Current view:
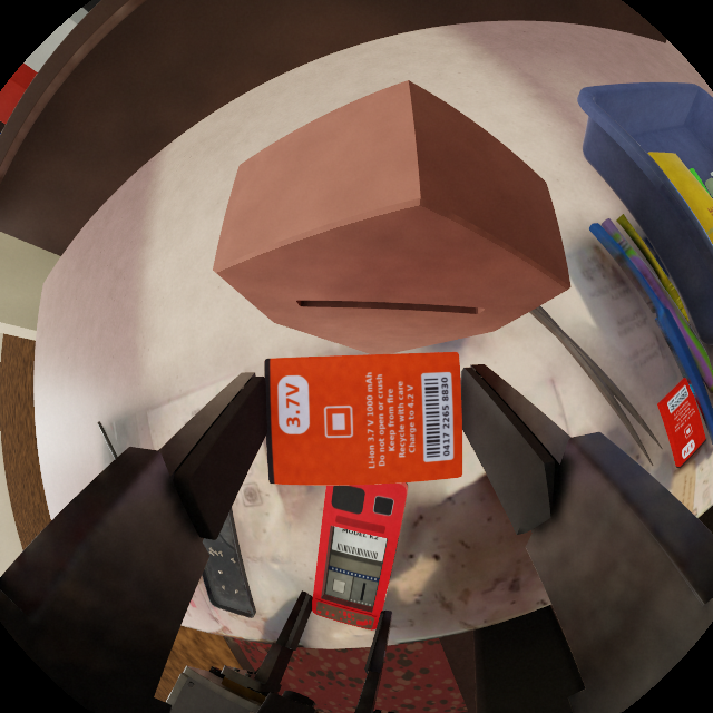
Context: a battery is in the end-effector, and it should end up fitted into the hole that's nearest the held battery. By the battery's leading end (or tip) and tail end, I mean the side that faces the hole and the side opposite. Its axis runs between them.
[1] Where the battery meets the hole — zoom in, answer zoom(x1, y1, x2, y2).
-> zoom(170, 210, 540, 580)
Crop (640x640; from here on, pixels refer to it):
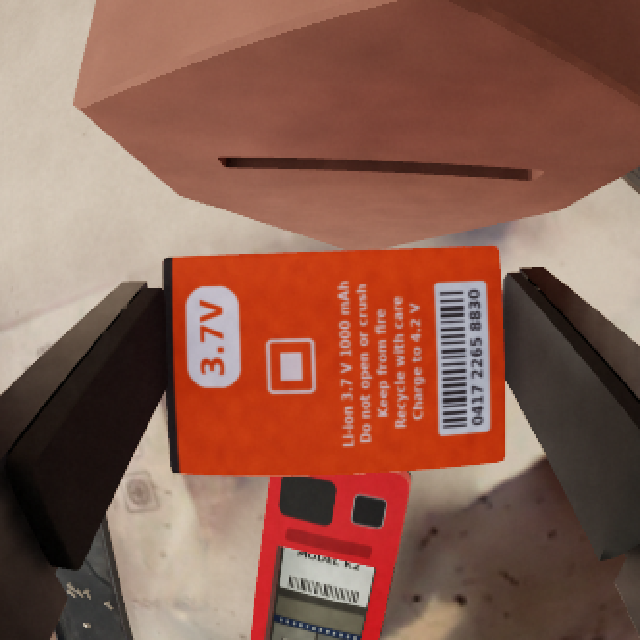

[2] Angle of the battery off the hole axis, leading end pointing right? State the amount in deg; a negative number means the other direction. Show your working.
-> Leading end at x=331, y=252
30 mm back along its center line: x=337, y=447
If it were straight, that would be at x=323, y=447
The difference has a component of 14.1 px right
At about 6.58 px/mm, that's 14.1 / 6.58 = 2.1 mm
Its tail end leans asin(2.1 / 30) = 4° that way, so its leading end points left
=> -4

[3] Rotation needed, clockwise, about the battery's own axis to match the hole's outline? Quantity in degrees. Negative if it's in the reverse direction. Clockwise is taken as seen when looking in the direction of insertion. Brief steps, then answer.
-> Across its leading end, its midline runs from x=165, y=257 to x=495, y=246
Matched to the hole, that would run from x=166, y=258 to x=496, y=246
So it's rolled about 1° clockwise
=> -1

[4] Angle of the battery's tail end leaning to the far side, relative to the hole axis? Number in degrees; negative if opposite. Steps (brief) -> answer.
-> Leading end at x=331, y=252
30 mm back along its center line: x=337, y=447
If it were straight, that would be at x=323, y=447
The difference has a component of 0.8 px to the far side
At about 1.48 px/mm, that's 0.8 / 1.48 = 0.5 mm
Its tail end leans asin(0.5 / 30) = 1° that way, so its leading end points to the near side
=> 1

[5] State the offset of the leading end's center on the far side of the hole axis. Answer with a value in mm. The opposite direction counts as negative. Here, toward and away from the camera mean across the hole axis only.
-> -1.2

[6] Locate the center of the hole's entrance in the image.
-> x=383, y=166

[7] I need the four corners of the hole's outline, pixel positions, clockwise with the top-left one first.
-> x=216, y=156, x=546, y=170, x=533, y=180, x=224, y=168

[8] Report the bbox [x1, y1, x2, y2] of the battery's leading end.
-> [160, 244, 501, 259]

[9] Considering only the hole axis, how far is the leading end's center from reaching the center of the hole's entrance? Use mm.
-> 14.2 mm

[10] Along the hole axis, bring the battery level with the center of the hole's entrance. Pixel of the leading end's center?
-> x=334, y=162

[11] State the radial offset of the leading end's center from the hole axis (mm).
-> 7.9 mm
